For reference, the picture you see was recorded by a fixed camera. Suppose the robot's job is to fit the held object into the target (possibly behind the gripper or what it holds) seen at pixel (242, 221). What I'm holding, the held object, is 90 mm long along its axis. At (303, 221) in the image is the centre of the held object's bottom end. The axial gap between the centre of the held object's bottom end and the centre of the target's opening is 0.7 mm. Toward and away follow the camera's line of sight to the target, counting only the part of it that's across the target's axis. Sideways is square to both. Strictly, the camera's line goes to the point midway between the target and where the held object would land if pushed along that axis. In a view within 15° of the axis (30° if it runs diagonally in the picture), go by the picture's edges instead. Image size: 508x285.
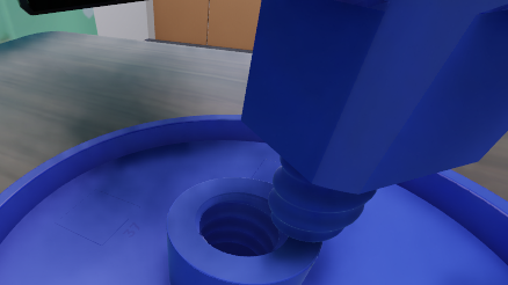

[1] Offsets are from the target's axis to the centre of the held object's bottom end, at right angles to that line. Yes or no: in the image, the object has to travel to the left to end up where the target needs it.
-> Yes
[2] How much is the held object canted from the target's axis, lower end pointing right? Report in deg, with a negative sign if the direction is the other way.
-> -1
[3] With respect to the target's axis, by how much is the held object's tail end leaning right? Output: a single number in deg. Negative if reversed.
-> 1
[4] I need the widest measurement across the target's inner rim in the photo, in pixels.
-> 93 px
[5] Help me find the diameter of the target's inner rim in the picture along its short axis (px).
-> 62 px
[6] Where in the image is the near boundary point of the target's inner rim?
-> (228, 253)
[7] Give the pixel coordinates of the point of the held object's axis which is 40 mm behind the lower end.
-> (385, 51)
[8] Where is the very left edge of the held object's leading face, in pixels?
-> (270, 213)
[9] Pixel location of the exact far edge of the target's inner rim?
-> (254, 195)
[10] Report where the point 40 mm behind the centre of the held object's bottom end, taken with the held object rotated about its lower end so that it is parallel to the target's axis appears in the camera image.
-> (382, 50)
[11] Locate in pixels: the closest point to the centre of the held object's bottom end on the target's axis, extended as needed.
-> (242, 219)
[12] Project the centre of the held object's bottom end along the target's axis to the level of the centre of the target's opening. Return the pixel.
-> (302, 223)
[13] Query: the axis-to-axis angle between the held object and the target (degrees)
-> 1°
